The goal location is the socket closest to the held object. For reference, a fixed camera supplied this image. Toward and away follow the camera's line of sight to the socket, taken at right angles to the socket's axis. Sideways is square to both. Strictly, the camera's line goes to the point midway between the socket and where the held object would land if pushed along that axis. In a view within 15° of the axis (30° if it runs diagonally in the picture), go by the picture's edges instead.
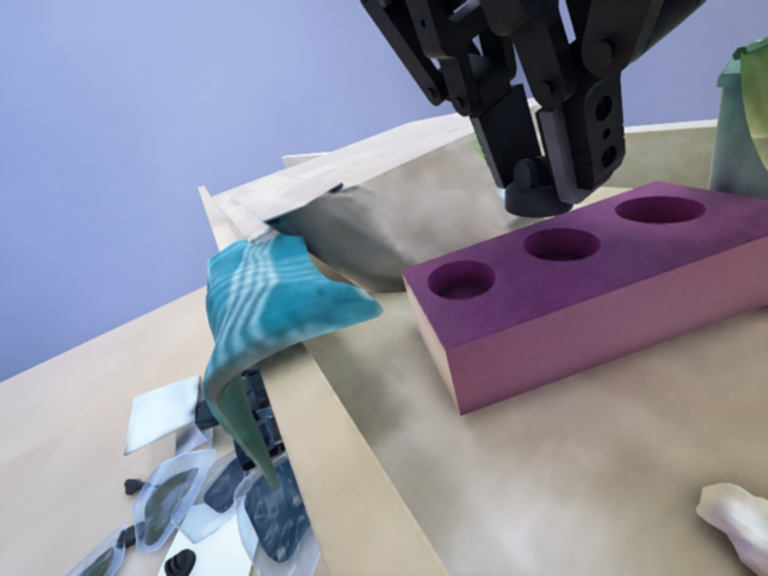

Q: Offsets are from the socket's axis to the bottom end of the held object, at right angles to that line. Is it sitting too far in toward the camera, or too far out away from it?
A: Too far out away from it
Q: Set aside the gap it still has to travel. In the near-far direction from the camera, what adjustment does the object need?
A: Move it nearer the camera.
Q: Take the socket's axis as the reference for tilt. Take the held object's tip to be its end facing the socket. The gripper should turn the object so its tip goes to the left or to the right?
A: So the tip goes to the right.
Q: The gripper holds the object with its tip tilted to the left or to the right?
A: The tip is tilted to the left.
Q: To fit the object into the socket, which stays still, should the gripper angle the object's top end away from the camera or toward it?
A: Angle the top end 3 degrees toward the camera.
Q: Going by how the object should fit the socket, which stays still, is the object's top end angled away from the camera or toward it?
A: The top end is angled 3 degrees away from the camera.
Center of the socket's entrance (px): (559, 243)
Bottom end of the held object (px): (537, 207)
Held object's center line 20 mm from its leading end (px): (540, 158)
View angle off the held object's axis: 71°
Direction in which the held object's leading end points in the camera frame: [0.19, 0.84, 0.50]
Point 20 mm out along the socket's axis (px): (560, 197)
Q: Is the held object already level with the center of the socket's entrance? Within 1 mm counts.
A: No
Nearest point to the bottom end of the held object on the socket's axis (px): (560, 215)
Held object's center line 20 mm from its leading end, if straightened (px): (536, 159)
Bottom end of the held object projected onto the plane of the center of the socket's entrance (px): (537, 233)
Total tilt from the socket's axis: 5°
